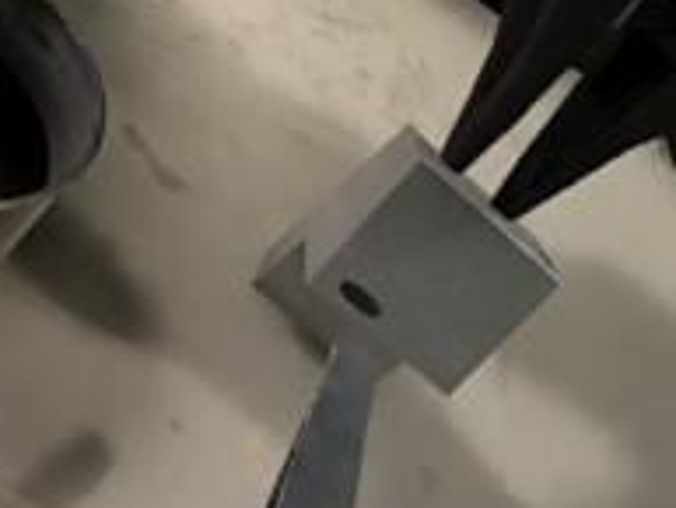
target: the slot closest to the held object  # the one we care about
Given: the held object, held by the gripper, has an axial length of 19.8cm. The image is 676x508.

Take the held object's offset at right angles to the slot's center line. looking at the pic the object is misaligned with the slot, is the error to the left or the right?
to the left

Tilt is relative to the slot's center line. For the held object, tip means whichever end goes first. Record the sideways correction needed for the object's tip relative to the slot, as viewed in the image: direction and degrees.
Left, 9°

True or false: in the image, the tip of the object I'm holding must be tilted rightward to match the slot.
False

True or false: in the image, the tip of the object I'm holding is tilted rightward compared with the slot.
True

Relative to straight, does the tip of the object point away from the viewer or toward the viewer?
away

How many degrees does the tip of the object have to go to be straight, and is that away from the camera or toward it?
2°, toward the camera
